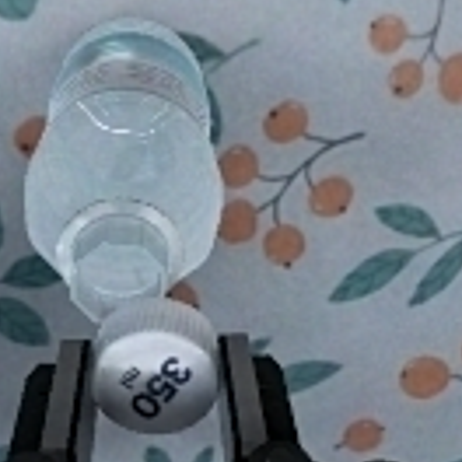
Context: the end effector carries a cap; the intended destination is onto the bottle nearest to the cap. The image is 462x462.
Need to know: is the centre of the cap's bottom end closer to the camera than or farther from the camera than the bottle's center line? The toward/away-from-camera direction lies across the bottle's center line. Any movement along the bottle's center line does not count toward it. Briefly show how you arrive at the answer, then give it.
Leading end at (157, 349), bottle at (118, 285)
Gap along the axis ≈ 7.5 mm
Pushed straight on, it lands at (157, 331)
Its miss has a component of 44.6 px farther from the camera
Scale that way ≈ 3.44 px/mm
Offset = 44.6 / 3.44 = 13.0 mm
So: Farther
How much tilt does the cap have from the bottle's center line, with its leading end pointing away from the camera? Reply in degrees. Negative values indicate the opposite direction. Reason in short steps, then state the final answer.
If it were straight, the cap would be seen about 36° from end-on
It's seen about 36° from end-on
Its rear end leans 36 - 36 = 0°
So: 0
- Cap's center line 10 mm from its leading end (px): (155, 374)
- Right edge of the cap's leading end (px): (219, 351)
